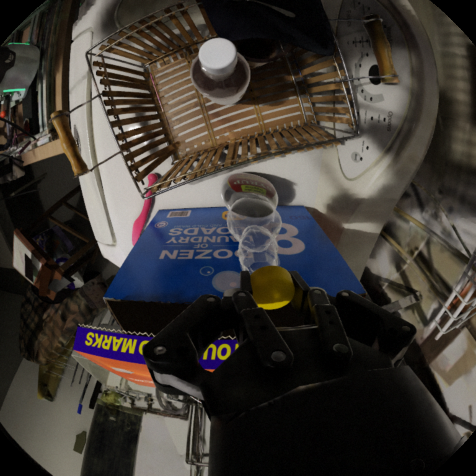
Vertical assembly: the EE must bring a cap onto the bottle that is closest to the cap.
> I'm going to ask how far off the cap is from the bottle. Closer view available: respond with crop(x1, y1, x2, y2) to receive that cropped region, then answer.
crop(230, 230, 330, 330)
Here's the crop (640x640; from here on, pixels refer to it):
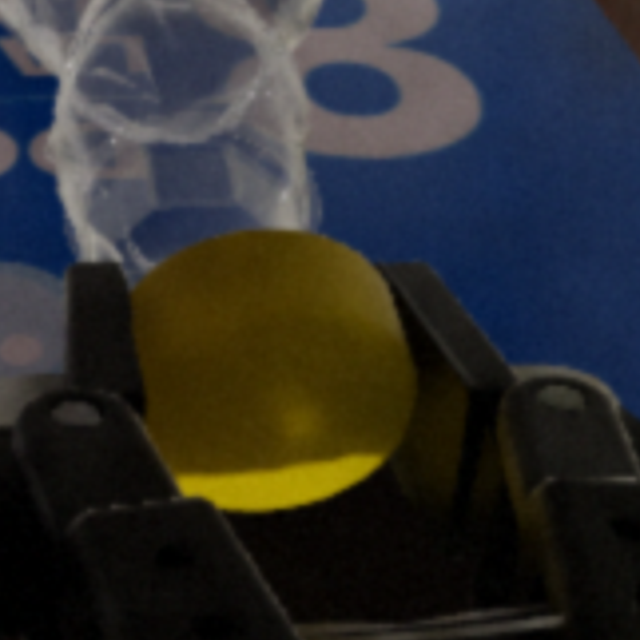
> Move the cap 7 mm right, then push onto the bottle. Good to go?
Not yet. That move goes the wrong way. Move the cap 7 mm left. Then guide it straight on.
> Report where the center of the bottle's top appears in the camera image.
(194,285)
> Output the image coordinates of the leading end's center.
(255,334)
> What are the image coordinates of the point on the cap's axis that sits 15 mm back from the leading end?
(273,423)
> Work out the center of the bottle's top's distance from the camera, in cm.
17.6 cm
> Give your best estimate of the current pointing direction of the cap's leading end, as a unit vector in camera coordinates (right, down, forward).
[-0.03, -0.53, 0.85]
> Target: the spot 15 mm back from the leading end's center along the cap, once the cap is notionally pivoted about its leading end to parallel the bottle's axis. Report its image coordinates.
(271,422)
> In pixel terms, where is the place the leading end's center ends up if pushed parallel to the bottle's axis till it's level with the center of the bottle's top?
(243,276)
